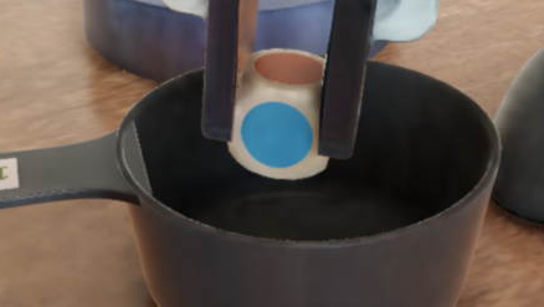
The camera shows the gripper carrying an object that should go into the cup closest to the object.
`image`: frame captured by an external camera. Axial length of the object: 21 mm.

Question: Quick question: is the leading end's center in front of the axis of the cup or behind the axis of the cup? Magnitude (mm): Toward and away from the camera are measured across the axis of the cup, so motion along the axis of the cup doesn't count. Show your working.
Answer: Leading end at (280, 156), cup at (305, 137)
Gap along the axis ≈ 3.0 mm
Pushed straight in, it lands at (280, 167)
Its miss has a component of 30.4 px toward the viewer
Scale that way ≈ 2.36 px/mm
Offset = 30.4 / 2.36 = 12.9 mm
=> 12.9 mm in front
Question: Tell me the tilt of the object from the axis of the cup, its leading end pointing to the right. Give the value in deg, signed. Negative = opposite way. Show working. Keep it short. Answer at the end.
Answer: Leading end at (280, 156)
20 mm back along its center line: (289, 73)
If it were straight, that would be at (280, 74)
The difference has a component of 9.5 px to the right
At about 4.81 px/mm, that's 9.5 / 4.81 = 2.0 mm
Its upper end leans asin(2.0 / 20) = 6° that way, so its leading end points to the left
=> -6
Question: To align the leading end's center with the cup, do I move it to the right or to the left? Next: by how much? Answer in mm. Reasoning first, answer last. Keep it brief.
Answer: Leading end at (280, 156), cup at (305, 137)
Gap along the axis ≈ 3.0 mm
Pushed straight in, it lands at (280, 167)
Its miss has a component of 25.7 px to the left
Scale that way ≈ 4.52 px/mm
Offset = 25.7 / 4.52 = 5.7 mm
=> 5.7 mm right
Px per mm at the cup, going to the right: 4.4
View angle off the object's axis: 60 degrees
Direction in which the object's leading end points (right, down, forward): [-0.06, 0.89, 0.45]
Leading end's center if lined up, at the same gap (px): (306, 126)
